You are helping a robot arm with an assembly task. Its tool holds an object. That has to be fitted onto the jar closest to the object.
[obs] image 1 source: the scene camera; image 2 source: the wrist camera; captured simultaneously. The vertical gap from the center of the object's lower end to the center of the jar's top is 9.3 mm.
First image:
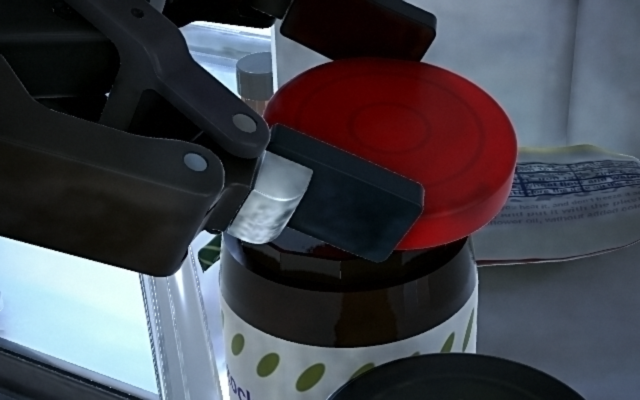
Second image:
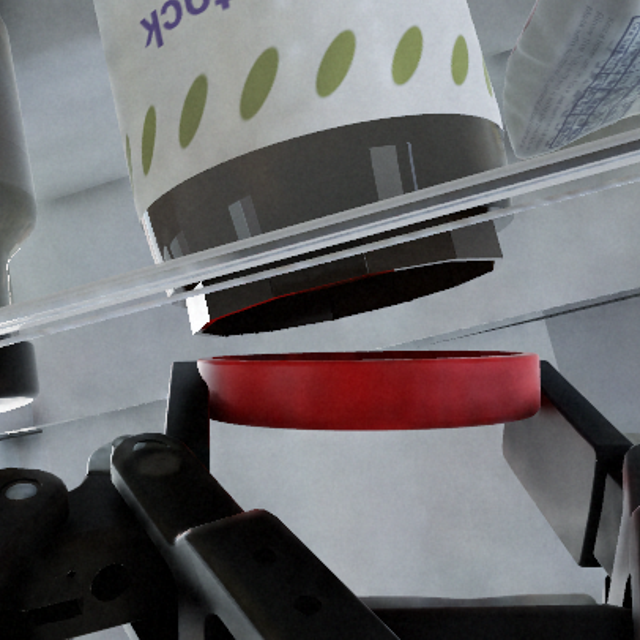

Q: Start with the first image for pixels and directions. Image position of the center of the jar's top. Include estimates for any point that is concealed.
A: (345, 197)
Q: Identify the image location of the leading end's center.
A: (385, 161)
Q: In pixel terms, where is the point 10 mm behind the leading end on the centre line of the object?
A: (389, 130)
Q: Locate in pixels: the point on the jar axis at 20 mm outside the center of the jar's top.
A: (343, 128)
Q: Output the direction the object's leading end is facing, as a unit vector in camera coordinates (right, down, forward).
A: [-0.06, 0.74, 0.67]
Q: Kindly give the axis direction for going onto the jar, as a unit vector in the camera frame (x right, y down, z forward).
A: [0.04, 0.85, 0.52]
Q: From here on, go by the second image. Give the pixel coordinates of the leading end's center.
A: (362, 354)
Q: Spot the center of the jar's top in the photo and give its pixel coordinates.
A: (347, 302)
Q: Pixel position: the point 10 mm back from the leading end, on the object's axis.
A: (364, 407)
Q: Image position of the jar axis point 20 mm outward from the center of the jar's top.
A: (372, 412)
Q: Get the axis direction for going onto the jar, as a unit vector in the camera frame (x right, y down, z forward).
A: [-0.20, -0.96, 0.19]
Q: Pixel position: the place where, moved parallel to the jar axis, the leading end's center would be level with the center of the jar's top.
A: (352, 308)
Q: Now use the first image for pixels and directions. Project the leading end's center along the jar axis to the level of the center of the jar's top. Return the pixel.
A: (385, 193)
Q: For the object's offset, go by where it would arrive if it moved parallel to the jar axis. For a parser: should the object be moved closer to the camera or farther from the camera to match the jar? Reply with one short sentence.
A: It should be moved closer to the camera.
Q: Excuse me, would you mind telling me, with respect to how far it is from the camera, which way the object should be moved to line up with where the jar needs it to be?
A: Nearer the camera
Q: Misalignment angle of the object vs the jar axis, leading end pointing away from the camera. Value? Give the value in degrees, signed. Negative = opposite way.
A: 11
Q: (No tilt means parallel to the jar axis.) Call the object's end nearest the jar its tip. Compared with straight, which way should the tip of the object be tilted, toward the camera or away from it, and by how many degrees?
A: Toward the camera, 11°
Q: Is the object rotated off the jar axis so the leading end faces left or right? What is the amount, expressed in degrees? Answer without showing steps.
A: 6° left
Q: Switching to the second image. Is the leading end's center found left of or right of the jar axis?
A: right
